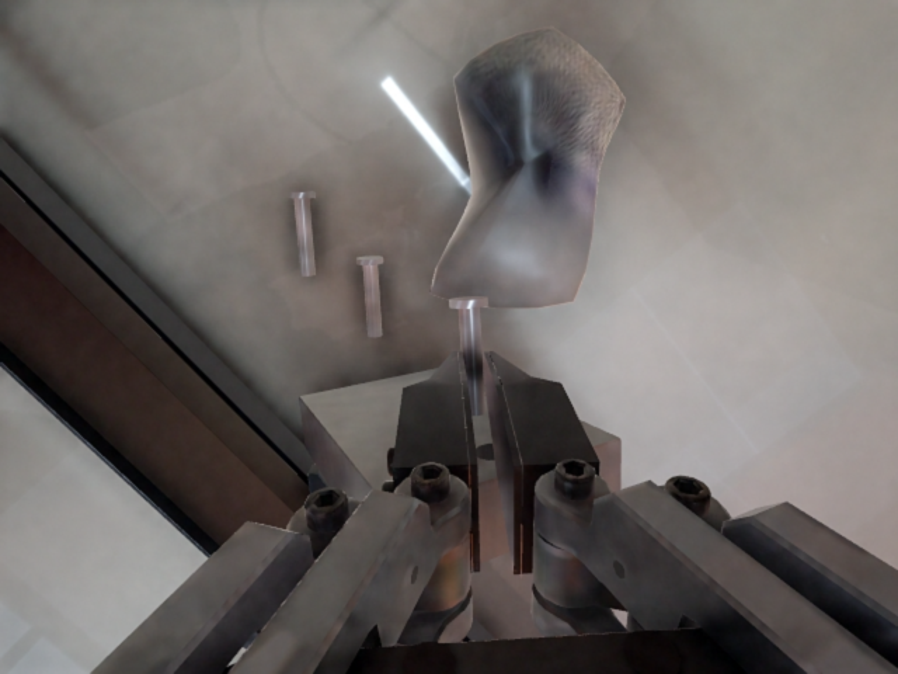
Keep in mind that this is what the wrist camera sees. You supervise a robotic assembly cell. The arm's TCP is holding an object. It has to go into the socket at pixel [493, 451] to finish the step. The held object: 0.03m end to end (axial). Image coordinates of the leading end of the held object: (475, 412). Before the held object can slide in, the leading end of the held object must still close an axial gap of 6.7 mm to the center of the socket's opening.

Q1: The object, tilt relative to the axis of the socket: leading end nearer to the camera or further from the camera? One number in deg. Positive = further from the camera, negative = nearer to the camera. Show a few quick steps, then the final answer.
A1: If it were straight, the object would be seen about 69° from end-on
It's seen about 72° from end-on
Its rear end leans 72 - 69 = 3° further from the camera, so its leading end points nearer to the camera
=> -3
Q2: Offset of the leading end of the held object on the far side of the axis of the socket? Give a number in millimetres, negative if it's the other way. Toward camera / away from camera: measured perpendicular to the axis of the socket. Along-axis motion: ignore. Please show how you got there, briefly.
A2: Leading end at (475, 412), socket at (493, 451)
Gap along the axis ≈ 6.7 mm
Pushed straight in, it lands at (477, 436)
Its miss has a component of 15.5 px further from the camera
Scale that way ≈ 1.63 px/mm
Offset = 15.5 / 1.63 = 9.5 mm
=> 9.5
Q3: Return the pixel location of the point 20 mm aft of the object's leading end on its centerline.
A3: (470, 337)
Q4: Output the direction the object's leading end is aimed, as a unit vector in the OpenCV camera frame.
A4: [0.07, 0.98, 0.16]
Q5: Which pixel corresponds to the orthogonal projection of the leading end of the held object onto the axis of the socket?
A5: (491, 425)
